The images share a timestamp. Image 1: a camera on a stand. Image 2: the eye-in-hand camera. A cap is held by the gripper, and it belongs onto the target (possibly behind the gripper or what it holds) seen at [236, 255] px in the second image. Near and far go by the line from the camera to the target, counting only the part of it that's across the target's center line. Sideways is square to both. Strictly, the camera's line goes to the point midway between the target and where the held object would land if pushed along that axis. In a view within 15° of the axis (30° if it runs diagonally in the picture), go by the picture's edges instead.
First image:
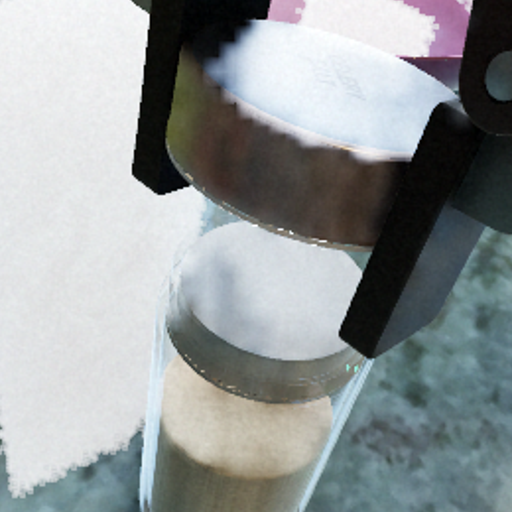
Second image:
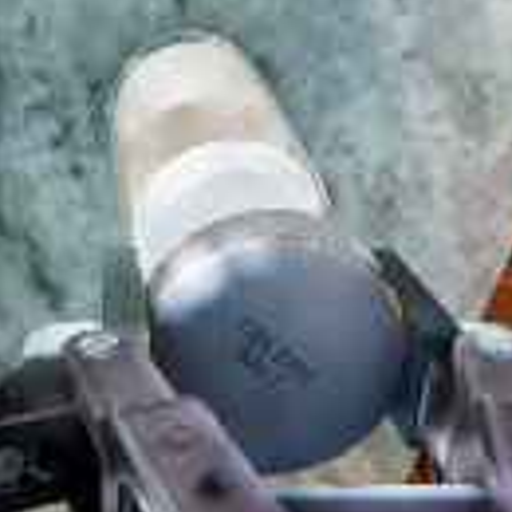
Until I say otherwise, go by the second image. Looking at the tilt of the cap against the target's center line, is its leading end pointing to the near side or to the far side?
Far side

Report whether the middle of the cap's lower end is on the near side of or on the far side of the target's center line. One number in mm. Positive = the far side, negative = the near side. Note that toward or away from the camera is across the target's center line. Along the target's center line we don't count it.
0
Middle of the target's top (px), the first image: (279, 280)
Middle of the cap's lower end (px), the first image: (307, 172)
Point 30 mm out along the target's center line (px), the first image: (318, 135)
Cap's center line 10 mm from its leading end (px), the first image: (327, 110)
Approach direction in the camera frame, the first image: [-0.15, 0.55, 0.82]
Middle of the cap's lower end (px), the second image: (260, 325)
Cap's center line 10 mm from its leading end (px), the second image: (270, 351)
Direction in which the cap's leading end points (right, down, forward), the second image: [-0.01, -0.35, 0.94]
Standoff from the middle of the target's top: 24 mm
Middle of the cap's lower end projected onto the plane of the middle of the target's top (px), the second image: (236, 256)
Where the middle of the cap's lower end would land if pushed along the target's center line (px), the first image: (277, 281)

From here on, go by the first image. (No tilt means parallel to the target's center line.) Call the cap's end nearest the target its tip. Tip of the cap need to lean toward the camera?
No

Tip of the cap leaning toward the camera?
Yes
